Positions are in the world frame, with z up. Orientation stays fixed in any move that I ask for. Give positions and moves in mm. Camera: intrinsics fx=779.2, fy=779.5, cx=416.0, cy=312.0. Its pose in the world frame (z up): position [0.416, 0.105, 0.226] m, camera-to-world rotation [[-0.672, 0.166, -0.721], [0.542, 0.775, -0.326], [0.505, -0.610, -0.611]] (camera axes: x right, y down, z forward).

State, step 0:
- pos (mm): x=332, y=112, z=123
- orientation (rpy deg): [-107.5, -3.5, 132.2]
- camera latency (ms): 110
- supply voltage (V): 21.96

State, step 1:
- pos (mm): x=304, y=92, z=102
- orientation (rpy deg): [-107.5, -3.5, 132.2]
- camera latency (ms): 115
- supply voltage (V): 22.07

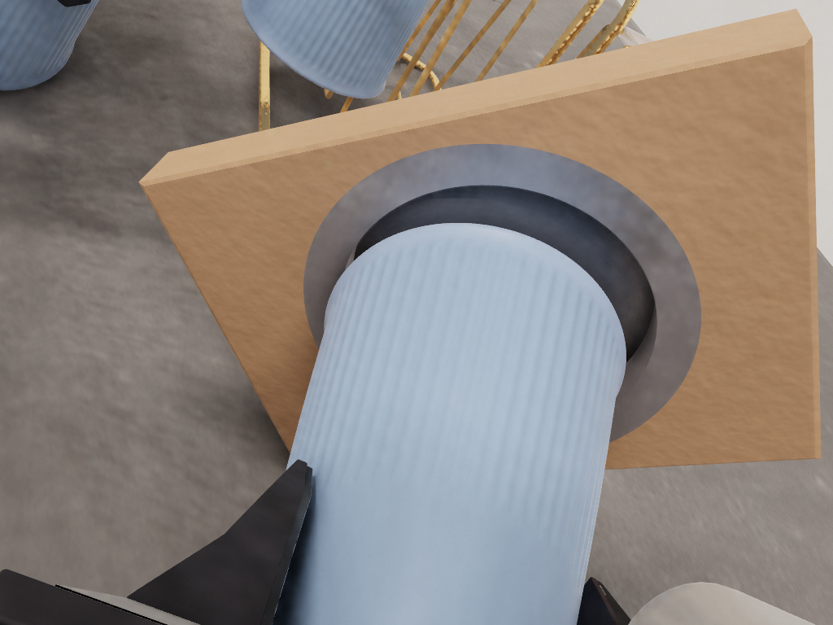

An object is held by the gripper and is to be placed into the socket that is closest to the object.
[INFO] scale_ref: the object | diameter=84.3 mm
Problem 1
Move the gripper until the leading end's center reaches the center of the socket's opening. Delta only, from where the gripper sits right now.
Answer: x=-3, y=-2, z=9

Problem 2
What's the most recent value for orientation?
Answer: [-107.5, -3.5, 132.2]

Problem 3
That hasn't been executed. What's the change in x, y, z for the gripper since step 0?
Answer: x=-28, y=-20, z=-21

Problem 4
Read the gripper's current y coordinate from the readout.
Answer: 92 mm
